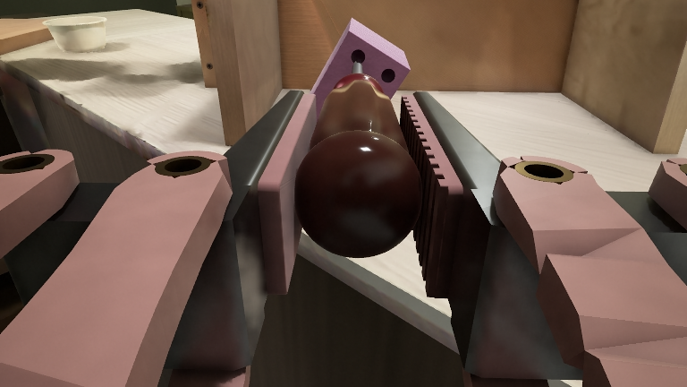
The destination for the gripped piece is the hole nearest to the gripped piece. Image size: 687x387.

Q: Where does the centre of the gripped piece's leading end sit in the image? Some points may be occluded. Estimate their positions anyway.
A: (357, 65)
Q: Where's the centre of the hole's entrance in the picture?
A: (358, 57)
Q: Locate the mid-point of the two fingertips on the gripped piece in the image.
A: (357, 132)
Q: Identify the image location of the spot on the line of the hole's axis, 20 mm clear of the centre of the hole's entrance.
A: (357, 64)
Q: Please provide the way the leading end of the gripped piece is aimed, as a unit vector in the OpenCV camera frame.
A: [0.03, -0.41, 0.91]
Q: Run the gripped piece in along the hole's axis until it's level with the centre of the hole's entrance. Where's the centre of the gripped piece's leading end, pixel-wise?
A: (357, 60)
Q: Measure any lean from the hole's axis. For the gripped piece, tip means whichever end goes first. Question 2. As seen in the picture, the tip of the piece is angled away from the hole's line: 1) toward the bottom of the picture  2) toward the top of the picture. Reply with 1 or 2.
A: 1
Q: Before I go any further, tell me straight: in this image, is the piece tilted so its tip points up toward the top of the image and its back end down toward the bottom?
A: No
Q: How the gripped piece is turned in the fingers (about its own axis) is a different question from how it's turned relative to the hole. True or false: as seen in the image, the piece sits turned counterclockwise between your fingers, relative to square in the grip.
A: False
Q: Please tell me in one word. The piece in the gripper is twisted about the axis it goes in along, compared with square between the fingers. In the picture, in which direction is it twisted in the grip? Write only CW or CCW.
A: CW
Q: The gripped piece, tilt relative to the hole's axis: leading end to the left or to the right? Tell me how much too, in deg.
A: left, 1°
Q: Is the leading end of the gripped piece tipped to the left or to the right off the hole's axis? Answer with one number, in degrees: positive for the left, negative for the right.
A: 1
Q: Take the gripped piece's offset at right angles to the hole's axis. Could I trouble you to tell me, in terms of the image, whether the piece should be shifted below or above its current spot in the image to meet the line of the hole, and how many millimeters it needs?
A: Above, 2 mm
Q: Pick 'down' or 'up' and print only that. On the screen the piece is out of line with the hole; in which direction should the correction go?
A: up
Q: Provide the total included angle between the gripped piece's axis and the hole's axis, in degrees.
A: 6°
